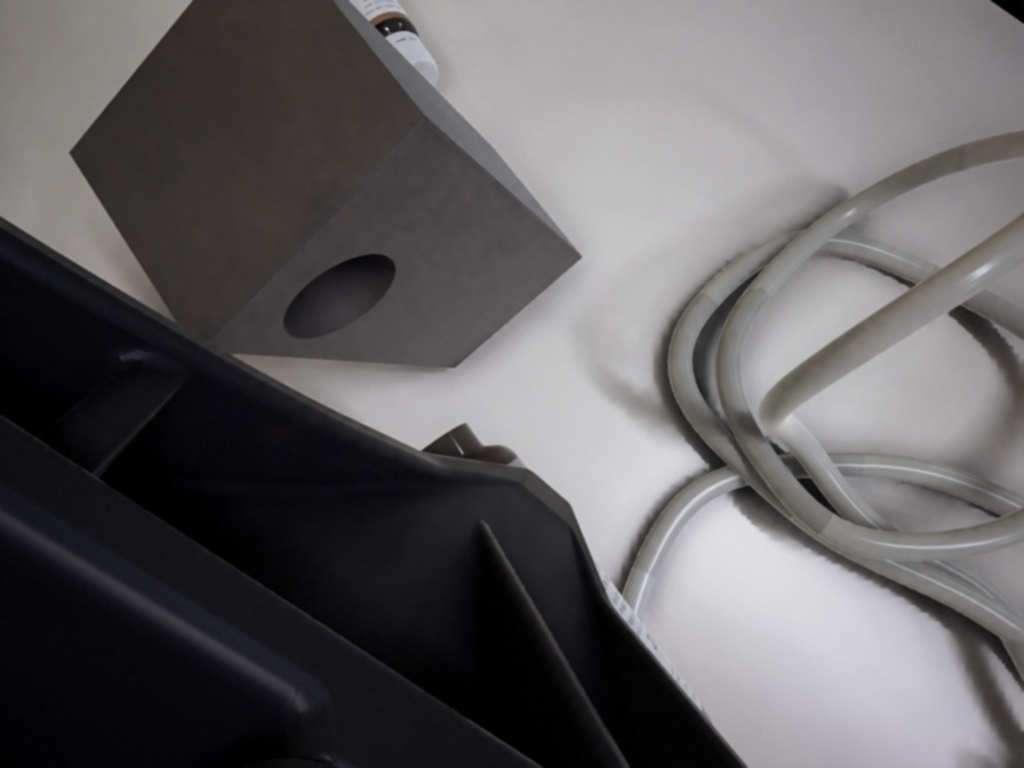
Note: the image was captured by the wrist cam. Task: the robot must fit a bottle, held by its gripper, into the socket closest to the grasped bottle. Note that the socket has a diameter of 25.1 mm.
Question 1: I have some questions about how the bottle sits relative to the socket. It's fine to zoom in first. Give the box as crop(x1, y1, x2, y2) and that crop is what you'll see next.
crop(160, 210, 520, 570)
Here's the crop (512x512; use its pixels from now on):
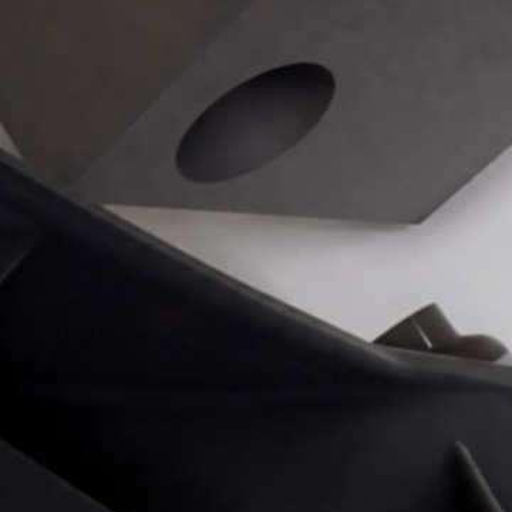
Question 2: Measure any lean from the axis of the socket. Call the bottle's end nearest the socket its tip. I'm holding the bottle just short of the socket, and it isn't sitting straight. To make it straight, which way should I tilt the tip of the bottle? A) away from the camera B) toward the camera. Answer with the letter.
A
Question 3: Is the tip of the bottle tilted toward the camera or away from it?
toward
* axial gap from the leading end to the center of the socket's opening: 35.6 mm
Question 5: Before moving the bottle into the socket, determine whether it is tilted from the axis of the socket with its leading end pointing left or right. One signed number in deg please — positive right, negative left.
-1
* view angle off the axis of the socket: 64 degrees
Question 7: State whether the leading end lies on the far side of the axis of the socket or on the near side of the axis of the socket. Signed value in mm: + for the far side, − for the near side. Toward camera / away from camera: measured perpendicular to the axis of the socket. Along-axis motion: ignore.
-1.6
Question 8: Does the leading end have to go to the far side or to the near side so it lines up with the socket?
far side
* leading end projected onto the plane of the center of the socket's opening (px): (239, 130)
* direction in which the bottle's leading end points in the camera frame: [-0.60, -0.80, 0.11]
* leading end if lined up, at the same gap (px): (403, 330)
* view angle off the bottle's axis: 84 degrees
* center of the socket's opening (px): (258, 125)
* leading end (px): (386, 339)
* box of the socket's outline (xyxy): [175, 62, 335, 182]
